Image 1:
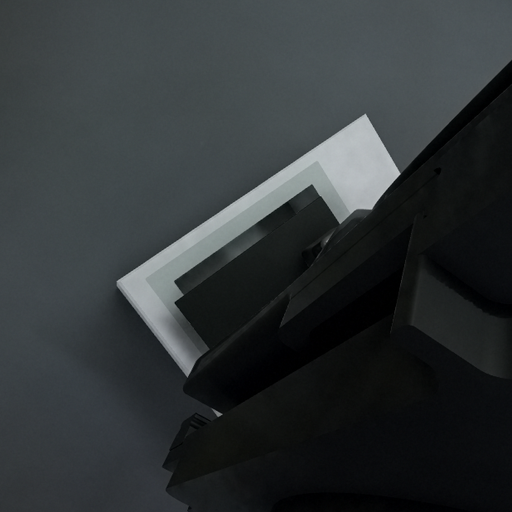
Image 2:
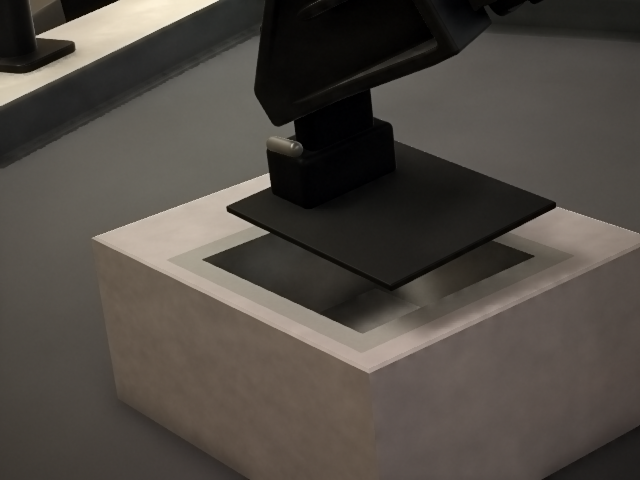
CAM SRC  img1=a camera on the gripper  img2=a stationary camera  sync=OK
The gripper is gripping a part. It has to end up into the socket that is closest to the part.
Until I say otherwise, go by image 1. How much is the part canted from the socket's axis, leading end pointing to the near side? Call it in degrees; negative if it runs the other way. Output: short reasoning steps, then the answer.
Leading end at (294, 309)
10 mm back along its center line: (302, 309)
If it were straight, that would be at (304, 310)
The difference has a component of 1.9 px to the near side
At about 2.48 px/mm, that's 1.9 / 2.48 = 0.8 mm
Its tail end leans asin(0.8 / 10) = 5° that way, so its leading end points to the far side
So: -5
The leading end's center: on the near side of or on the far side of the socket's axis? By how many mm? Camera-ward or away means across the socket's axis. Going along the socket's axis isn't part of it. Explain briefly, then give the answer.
Image 1: leading end at (294, 309), socket at (288, 291)
Image 2: leading end at (388, 210), socket at (364, 257)
Let g be the gap along the axis, d the offset away from image 1's camera, and s the offset downward in image 1
s ≈ 7.6 mm
In image 1 it looks 2.2 mm out along the axis: 0.36 g + 0.93 d - 0.05 s = 2.2
In image 2 it looks 12.5 mm out along the axis: 0.92 g + 0.4 d + 0.01 s = 12.5
Solving: g = 14.8 mm, d = -2.9 mm
So: Near side, 2.9 mm
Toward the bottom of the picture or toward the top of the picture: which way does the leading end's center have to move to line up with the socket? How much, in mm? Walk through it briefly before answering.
Leading end at (294, 309), socket at (288, 291)
Gap along the axis ≈ 14.9 mm
Pushed straight in, it lands at (281, 308)
Its miss has a component of 17.9 px toward the bottom of the picture
Scale that way ≈ 2.35 px/mm
Offset = 17.9 / 2.35 = 7.6 mm
So: Up, 7.6 mm
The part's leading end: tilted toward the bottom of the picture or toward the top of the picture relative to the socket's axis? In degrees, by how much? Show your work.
Leading end at (294, 309)
10 mm back along its center line: (302, 309)
If it were straight, that would be at (304, 310)
The difference has a component of 0.3 px toward the top of the picture
At about 2.68 px/mm, that's 0.3 / 2.68 = 0.1 mm
Its tail end leans asin(0.1 / 10) = 1° that way, so its leading end points toward the bottom of the picture
So: Down, 1 degree
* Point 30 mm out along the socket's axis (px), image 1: (317, 289)
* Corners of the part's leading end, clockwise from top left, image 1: (173, 302), (319, 196), (400, 315), (269, 427)
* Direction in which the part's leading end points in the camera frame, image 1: [-0.27, 0.01, 0.96]
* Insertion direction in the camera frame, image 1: [-0.34, 0.00, 0.94]
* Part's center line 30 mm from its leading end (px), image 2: (378, 110)
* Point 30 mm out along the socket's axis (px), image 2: (355, 158)
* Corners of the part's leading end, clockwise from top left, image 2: (226, 212), (385, 141), (557, 208), (391, 292)
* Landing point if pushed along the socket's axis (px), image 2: (392, 259)
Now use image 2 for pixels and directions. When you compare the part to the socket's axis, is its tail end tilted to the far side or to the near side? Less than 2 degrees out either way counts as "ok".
Near side
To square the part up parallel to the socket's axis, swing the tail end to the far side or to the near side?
Far side
